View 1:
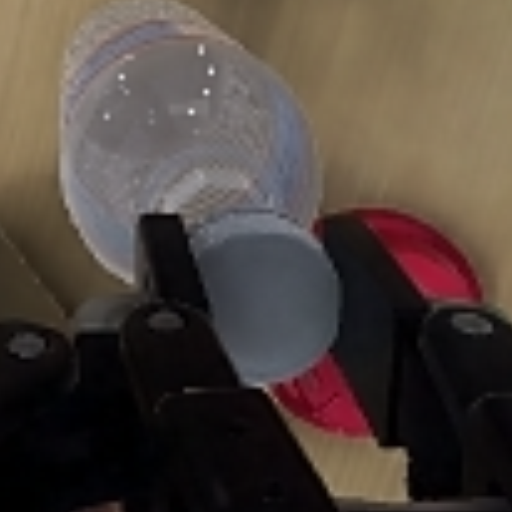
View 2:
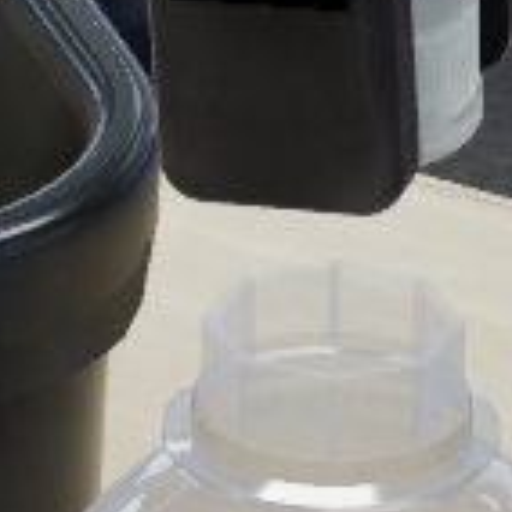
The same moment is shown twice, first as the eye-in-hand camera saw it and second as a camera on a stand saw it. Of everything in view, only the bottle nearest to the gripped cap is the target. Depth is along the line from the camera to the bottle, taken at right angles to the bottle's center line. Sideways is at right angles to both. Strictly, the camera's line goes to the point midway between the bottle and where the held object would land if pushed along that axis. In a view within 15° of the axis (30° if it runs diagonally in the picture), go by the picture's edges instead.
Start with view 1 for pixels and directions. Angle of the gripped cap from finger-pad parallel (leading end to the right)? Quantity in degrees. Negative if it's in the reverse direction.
0

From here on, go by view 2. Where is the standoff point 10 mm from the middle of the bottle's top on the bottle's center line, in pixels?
(334, 219)

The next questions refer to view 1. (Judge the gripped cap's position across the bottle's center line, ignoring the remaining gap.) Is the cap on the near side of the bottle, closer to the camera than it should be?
No

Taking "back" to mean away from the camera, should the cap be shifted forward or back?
forward

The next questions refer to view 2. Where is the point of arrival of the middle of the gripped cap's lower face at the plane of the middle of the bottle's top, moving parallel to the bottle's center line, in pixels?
(314, 323)

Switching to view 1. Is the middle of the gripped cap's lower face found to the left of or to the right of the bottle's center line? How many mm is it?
right, 1 mm

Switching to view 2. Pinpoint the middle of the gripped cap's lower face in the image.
(318, 108)

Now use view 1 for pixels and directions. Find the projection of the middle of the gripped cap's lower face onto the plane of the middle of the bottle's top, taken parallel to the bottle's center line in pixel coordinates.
(226, 240)

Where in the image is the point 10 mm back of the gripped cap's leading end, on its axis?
(258, 304)

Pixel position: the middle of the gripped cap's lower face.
(246, 281)

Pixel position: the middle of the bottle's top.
(220, 233)

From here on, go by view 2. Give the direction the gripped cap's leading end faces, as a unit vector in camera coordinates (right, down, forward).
[-0.01, 0.88, 0.47]

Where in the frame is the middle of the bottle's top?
(333, 319)
